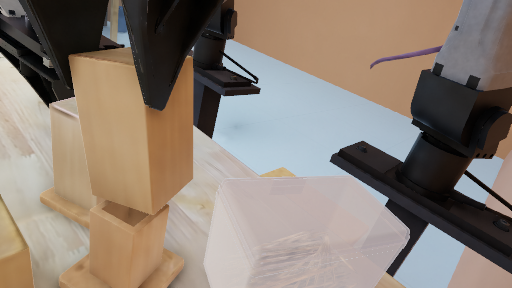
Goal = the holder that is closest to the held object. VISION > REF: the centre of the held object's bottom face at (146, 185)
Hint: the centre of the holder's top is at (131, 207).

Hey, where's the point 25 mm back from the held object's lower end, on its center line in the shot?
(143, 149)
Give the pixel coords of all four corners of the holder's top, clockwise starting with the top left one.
(88, 209), (129, 184), (170, 205), (134, 235)
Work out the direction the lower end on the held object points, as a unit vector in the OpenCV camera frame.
[-0.09, 0.90, 0.42]
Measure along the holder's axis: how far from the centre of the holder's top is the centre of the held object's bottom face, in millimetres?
7 mm
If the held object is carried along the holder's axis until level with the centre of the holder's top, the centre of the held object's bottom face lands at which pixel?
(145, 194)
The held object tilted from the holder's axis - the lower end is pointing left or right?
right
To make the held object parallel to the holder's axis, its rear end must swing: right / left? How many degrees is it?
9° right
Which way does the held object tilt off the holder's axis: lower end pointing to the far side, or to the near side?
near side
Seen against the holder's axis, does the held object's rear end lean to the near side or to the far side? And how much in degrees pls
4° to the far side
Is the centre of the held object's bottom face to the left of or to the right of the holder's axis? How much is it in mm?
7 mm right
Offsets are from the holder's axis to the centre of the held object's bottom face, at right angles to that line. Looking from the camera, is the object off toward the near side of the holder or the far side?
Far side
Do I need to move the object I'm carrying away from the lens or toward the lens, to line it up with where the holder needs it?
I need to move it toward the lens.
